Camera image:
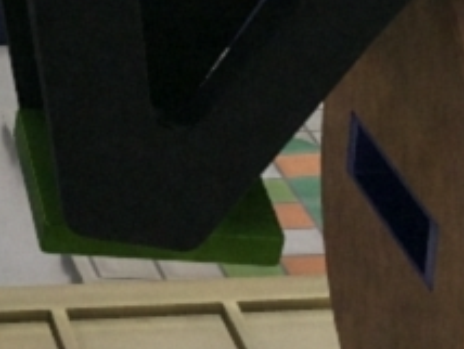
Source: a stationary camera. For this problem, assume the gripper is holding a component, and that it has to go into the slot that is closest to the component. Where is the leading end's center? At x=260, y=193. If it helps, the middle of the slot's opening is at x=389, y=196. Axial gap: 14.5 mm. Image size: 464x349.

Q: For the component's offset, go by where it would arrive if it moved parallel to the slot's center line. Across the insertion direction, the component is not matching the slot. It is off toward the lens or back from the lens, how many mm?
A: Back from the lens, 2.8 mm.
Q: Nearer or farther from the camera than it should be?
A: farther
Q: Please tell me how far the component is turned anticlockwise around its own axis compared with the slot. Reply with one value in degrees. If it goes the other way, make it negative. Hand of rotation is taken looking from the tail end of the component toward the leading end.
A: -7
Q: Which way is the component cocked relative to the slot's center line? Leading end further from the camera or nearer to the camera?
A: further
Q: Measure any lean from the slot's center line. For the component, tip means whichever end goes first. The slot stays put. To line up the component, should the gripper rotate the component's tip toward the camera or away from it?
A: Rotate the tip 2° toward the camera.
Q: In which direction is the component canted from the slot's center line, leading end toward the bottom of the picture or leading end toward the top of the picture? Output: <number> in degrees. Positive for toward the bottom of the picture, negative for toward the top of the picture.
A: 6
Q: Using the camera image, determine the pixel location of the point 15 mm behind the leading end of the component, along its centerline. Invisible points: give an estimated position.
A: x=129, y=182
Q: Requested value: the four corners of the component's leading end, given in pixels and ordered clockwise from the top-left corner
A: x=241, y=123, x=287, y=239, x=280, y=268, x=235, y=151
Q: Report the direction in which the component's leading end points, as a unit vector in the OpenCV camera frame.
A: [0.91, 0.06, 0.40]
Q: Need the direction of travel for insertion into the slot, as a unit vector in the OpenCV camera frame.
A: [0.93, -0.05, 0.37]
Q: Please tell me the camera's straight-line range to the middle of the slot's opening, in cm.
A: 26.5 cm
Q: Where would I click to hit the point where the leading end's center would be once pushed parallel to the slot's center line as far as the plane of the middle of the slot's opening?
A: x=382, y=190
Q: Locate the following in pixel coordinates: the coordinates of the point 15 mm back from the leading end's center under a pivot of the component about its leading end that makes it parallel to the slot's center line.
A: x=128, y=197
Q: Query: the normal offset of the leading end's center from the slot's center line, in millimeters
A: 2.9
